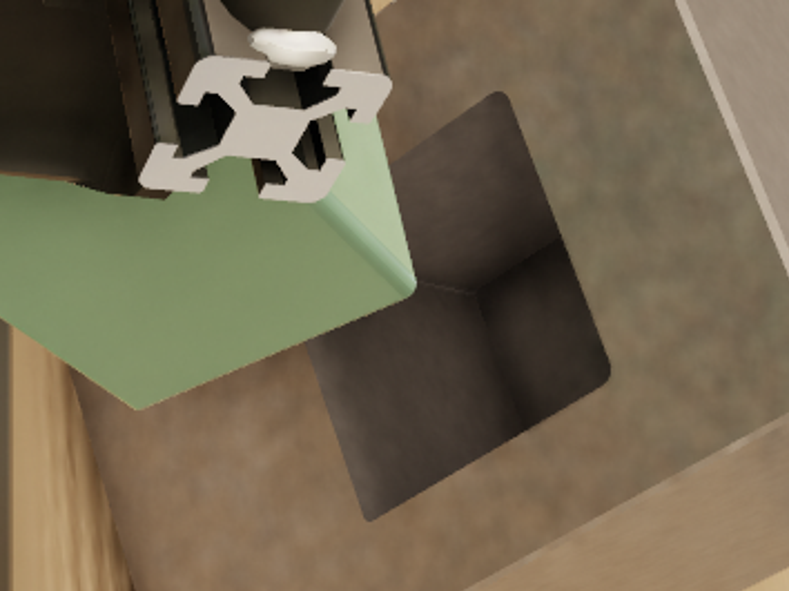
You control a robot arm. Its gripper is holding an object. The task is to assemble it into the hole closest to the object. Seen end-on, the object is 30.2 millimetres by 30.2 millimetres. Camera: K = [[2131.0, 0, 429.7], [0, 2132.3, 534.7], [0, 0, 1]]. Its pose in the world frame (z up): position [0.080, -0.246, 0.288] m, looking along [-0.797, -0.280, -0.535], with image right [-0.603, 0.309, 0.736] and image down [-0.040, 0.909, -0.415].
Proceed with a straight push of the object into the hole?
Not yet. Tilt the object's tail end 18° toward the bottom of the picture and 8° to the far side, pivoting on its leading end. Shift the object 4.3 mm toward the bottom of the picture and 7.8 mm to the near side. Then guide it straight in.
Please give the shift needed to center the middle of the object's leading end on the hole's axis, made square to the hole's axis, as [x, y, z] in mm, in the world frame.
[0.0, 8.2, 3.4]
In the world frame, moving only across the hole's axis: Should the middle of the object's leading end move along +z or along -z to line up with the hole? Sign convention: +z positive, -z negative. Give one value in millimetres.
3.4
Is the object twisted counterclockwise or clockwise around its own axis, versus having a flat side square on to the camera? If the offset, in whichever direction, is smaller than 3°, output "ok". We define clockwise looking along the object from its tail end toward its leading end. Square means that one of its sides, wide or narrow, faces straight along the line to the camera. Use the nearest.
Clockwise
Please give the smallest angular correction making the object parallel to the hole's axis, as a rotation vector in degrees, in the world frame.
[0, 17, 10]
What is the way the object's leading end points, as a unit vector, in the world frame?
[-0.94, 0.16, -0.29]
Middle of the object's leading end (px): (250, 221)
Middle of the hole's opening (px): (433, 308)
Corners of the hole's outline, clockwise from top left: (272, 247), (503, 83), (615, 378), (366, 525)
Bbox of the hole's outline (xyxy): [272, 83, 615, 525]
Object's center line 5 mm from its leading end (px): (224, 198)
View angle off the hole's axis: 38°
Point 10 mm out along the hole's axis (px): (371, 295)
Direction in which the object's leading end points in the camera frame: [0.40, 0.31, 0.86]
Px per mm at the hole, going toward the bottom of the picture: 10.0
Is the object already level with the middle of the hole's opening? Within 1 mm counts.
No
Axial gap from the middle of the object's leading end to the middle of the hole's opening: 20.3 mm
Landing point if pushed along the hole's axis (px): (383, 253)
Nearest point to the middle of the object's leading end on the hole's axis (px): (301, 280)
